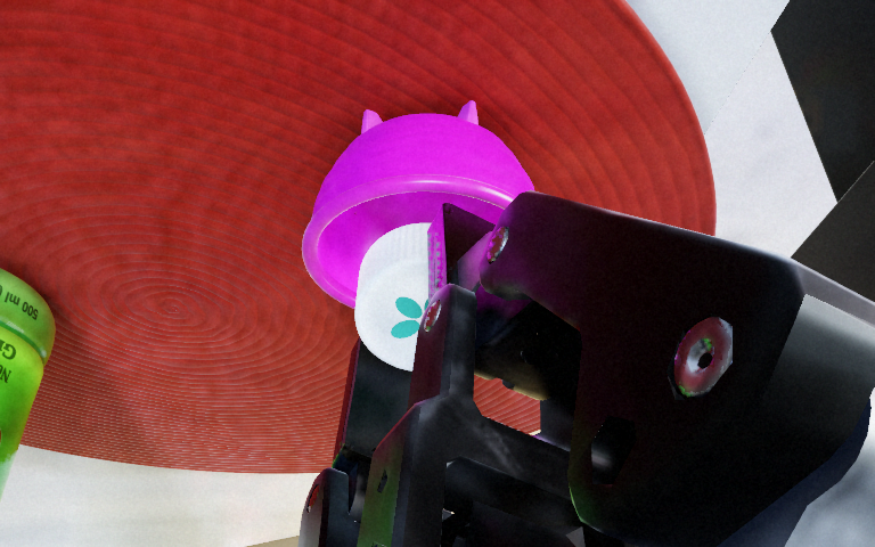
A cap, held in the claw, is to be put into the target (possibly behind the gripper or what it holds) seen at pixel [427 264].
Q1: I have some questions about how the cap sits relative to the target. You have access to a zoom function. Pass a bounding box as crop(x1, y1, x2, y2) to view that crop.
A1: crop(200, 30, 610, 440)
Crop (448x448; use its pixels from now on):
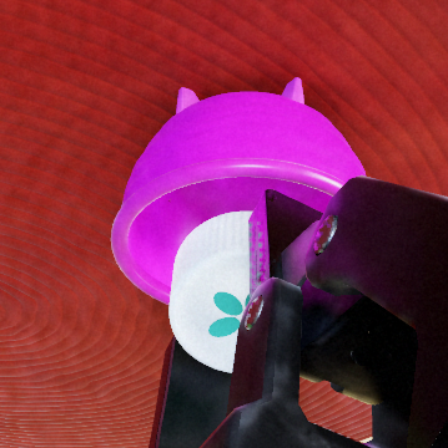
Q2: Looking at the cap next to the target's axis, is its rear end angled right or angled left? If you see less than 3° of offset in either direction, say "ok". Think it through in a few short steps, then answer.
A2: Leading end at (245, 271)
10 mm back along its center line: (246, 299)
If it were straight, that would be at (245, 313)
The difference has a component of 0.6 px right
At about 5.06 px/mm, that's 0.6 / 5.06 = 0.1 mm
Its rear end leans asin(0.1 / 10) = 1° that way, so its leading end points left
Answer: ok
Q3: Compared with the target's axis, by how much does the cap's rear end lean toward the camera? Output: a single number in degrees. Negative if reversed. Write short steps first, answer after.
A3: If it were straight, the cap would be seen about 57° from end-on
It's seen about 33° from end-on
Its rear end leans 57 - 33 = 24° toward the camera, so its leading end points away from the camera
Answer: 24
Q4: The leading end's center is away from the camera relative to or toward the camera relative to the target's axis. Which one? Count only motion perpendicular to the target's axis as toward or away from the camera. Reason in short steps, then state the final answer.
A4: Leading end at (245, 271), target at (248, 256)
Gap along the axis ≈ 8.0 mm
Pushed straight in, it lands at (246, 240)
Its miss has a component of 16.5 px toward the camera
Scale that way ≈ 2.62 px/mm
Offset = 16.5 / 2.62 = 6.3 mm
Answer: Toward
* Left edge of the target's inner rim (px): (125, 255)
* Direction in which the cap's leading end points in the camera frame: [-0.02, -0.54, 0.84]
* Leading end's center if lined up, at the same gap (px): (247, 287)
